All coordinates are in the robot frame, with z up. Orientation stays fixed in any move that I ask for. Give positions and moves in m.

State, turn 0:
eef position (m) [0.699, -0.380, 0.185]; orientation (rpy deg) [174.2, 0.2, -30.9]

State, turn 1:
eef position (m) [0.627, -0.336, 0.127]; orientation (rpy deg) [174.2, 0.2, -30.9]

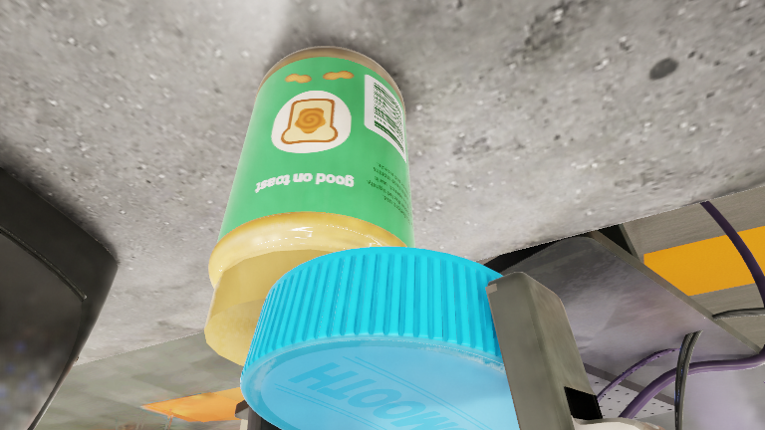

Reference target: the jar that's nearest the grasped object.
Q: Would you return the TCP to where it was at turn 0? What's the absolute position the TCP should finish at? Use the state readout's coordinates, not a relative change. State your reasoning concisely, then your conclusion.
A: Now at [0.627, -0.336, 0.127]
Move by [0.072, -0.044, 0.058]
x: 0.627 + 0.072 = 0.699
y: -0.336 - 0.044 = -0.380
z: 0.127 + 0.058 = 0.185
=> [0.699, -0.380, 0.185]
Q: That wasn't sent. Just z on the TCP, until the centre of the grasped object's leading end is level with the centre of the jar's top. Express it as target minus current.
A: [0.000, 0.000, -0.008]
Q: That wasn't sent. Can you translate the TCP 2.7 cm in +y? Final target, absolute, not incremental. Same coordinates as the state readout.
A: [0.627, -0.309, 0.127]
